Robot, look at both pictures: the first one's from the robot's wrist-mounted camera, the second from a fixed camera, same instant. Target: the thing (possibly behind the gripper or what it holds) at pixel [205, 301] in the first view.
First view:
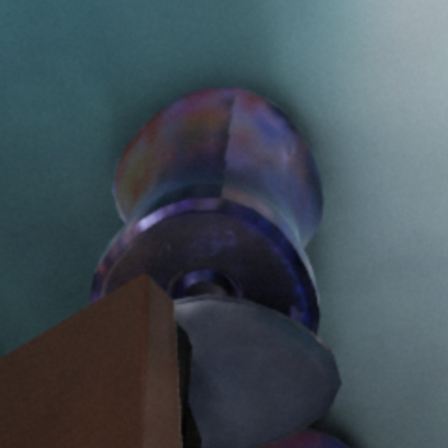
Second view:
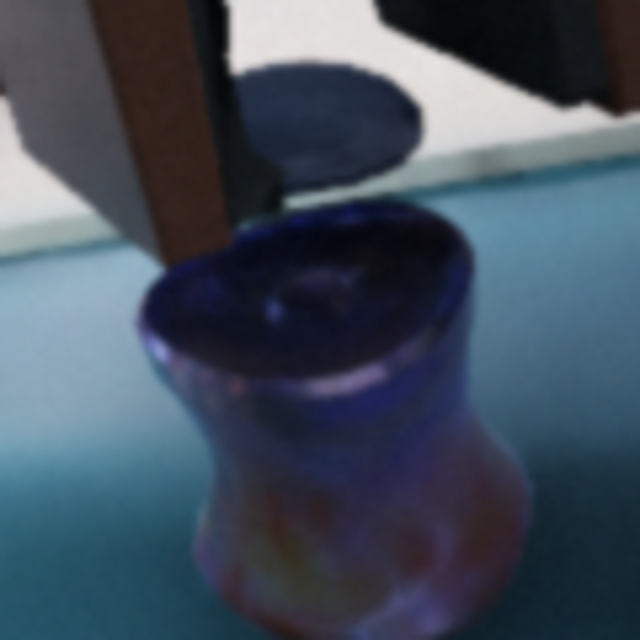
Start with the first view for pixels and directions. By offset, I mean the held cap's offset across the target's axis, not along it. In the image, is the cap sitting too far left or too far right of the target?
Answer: Right

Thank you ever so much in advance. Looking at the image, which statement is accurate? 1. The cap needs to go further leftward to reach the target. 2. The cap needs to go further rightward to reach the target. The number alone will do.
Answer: 1

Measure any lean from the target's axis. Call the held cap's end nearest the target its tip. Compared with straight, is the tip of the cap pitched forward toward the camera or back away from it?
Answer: The tip is pitched forward toward the camera.

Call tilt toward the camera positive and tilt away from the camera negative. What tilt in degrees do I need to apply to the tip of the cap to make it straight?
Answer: -3.0°

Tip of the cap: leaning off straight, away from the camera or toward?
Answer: Toward

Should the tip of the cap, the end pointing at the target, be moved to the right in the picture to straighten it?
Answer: Yes

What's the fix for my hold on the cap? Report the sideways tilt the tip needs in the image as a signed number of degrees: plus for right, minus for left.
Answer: 4.9°

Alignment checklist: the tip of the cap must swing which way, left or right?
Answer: right
